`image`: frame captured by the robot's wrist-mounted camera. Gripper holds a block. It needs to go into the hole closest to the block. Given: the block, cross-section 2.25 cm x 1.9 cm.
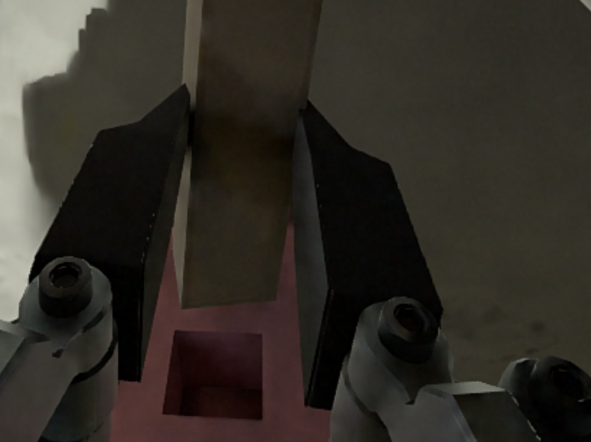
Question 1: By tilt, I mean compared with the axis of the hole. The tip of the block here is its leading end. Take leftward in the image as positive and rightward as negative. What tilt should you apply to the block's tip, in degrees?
-8.0°
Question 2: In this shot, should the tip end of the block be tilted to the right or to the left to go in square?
It should be tilted to the right.
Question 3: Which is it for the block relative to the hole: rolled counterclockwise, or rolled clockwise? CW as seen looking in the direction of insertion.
counterclockwise
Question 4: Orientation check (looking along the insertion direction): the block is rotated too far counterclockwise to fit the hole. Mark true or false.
True
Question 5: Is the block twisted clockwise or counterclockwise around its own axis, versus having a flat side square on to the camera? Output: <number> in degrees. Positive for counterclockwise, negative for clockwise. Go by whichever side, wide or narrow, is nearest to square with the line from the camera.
15.4
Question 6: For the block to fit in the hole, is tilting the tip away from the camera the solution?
Yes
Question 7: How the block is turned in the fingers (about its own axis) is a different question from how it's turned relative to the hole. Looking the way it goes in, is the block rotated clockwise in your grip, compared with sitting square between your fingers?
No
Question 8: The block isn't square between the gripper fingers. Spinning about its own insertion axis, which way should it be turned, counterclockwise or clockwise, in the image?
clockwise
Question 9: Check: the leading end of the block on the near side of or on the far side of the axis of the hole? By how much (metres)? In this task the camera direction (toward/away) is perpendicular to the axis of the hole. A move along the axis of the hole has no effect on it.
far side, 0.003 m
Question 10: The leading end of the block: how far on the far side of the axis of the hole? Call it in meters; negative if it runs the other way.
0.003
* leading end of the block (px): (221, 273)
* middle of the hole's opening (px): (215, 371)
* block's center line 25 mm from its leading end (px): (230, 189)
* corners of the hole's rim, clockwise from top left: (174, 330), (262, 333), (262, 420), (161, 414)
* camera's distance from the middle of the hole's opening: 17.0 cm
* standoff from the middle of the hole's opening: 0.035 m
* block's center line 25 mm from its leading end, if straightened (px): (216, 198)
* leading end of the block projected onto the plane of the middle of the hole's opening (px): (228, 358)
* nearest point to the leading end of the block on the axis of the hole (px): (206, 285)
